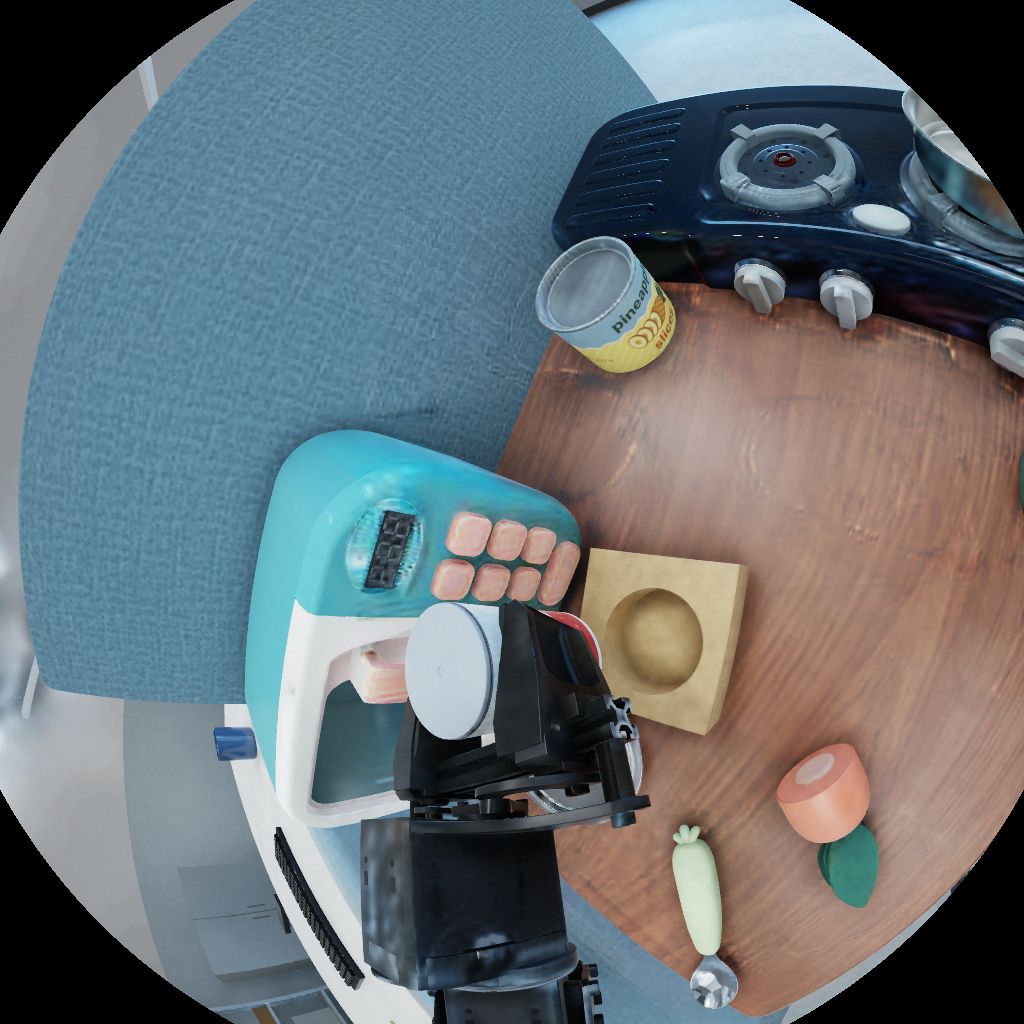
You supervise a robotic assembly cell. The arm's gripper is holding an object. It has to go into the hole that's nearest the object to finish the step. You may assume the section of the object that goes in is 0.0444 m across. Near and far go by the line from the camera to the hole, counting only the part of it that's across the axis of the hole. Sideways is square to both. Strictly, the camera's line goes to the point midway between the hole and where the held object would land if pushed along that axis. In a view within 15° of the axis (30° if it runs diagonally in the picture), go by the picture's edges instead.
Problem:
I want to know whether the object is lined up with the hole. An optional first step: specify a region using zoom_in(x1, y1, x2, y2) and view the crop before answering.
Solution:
zoom_in(360, 450, 790, 880)
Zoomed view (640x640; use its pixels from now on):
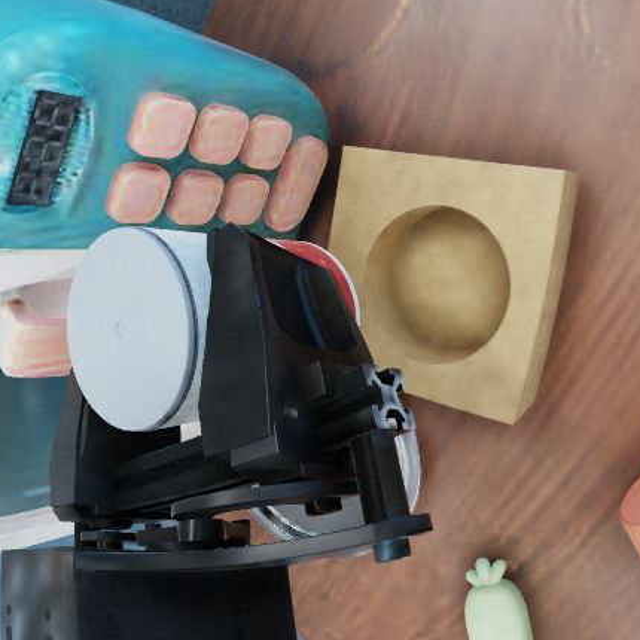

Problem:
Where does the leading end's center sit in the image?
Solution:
(296, 318)

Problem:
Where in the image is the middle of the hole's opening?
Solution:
(433, 285)

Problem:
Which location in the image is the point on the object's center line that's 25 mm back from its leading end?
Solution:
(233, 323)

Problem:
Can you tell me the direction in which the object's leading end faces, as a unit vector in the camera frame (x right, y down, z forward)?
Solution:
[0.71, 0.22, 0.67]

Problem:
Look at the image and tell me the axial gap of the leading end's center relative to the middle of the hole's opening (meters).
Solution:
0.0352 m

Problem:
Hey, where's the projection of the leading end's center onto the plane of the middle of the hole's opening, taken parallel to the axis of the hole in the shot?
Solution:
(359, 303)

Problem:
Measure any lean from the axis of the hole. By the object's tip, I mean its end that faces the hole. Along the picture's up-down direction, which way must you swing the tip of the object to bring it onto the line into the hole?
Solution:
Upward

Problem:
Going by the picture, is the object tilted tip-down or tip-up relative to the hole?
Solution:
tip-down

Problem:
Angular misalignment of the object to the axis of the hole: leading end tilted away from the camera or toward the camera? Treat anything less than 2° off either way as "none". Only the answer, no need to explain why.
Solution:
none

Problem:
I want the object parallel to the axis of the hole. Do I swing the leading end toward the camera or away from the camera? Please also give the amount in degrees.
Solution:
away, 1°

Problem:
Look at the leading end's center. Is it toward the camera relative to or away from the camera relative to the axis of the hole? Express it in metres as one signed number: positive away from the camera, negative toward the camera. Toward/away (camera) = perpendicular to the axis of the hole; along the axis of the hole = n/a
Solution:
0.0270

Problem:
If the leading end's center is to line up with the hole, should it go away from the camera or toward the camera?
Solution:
toward
